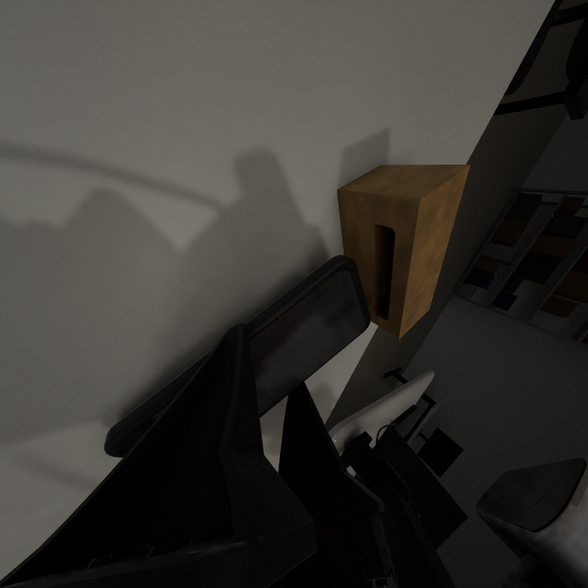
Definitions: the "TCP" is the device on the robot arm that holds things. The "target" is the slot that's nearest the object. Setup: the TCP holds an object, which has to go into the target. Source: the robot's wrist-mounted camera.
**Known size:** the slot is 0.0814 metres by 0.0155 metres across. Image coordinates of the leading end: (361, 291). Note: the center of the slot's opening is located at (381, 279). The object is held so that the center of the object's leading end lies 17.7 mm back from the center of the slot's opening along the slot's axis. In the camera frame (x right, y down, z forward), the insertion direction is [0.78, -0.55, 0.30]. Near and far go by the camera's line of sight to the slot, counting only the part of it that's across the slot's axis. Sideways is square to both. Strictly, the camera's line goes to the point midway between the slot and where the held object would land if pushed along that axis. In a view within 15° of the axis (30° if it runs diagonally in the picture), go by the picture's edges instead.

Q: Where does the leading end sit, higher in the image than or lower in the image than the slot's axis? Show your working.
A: Leading end at (361, 291), slot at (381, 279)
Gap along the axis ≈ 17.7 mm
Pushed straight in, it lands at (378, 277)
Its miss has a component of 3.2 px up in the image
Scale that way ≈ 1.46 px/mm
Offset = 3.2 / 1.46 = 2.2 mm
Answer: higher
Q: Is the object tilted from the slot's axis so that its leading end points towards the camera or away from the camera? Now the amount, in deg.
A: towards, 12 deg
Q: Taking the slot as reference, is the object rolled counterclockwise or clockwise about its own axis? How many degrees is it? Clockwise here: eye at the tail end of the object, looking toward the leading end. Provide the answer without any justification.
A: counterclockwise, 1 deg
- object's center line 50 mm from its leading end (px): (303, 338)
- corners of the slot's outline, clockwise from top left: (371, 223), (395, 228), (388, 321), (371, 312)
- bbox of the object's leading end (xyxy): [346, 253, 373, 320]
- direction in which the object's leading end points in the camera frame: [0.79, -0.61, 0.09]
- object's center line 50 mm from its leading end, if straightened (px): (305, 337)
